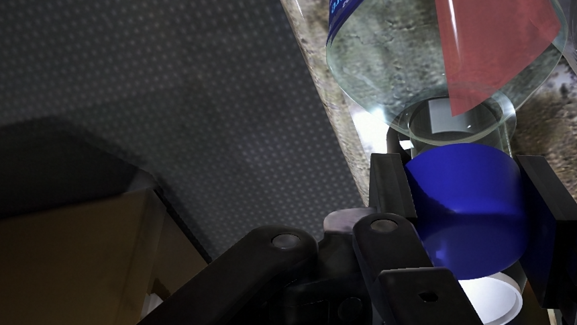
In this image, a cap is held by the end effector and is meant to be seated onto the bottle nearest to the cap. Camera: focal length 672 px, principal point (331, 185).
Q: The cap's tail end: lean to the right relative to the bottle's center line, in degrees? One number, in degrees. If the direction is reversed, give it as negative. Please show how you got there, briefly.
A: Leading end at (456, 185)
20 mm back along its center line: (466, 252)
If it were straight, that would be at (465, 251)
The difference has a component of 0.6 px to the right
At about 4.44 px/mm, that's 0.6 / 4.44 = 0.1 mm
Its tail end leans asin(0.1 / 20) = 0° that way
Final answer: 0

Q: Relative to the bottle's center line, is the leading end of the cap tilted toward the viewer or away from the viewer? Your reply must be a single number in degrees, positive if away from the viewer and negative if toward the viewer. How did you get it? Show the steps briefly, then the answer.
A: Leading end at (456, 185)
20 mm back along its center line: (466, 252)
If it were straight, that would be at (465, 251)
The difference has a component of 0.9 px away from the viewer
At about 2.49 px/mm, that's 0.9 / 2.49 = 0.4 mm
Its tail end leans asin(0.4 / 20) = 1° that way, so its leading end points toward the viewer
Final answer: -1

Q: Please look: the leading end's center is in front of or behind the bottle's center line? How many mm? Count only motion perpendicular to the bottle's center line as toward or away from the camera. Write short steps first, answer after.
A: Leading end at (456, 185), bottle at (462, 166)
Gap along the axis ≈ 7.2 mm
Pushed straight on, it lands at (453, 163)
Its miss has a component of 4.4 px toward the viewer
Scale that way ≈ 2.6 px/mm
Offset = 4.4 / 2.6 = 1.7 mm
Final answer: In front, 1.7 mm

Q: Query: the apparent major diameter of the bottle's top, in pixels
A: 101 px

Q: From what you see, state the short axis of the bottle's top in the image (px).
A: 66 px

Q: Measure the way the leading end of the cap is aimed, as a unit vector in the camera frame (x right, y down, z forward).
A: [0.00, -0.77, 0.64]

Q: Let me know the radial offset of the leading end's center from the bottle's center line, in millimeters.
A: 2.7 mm
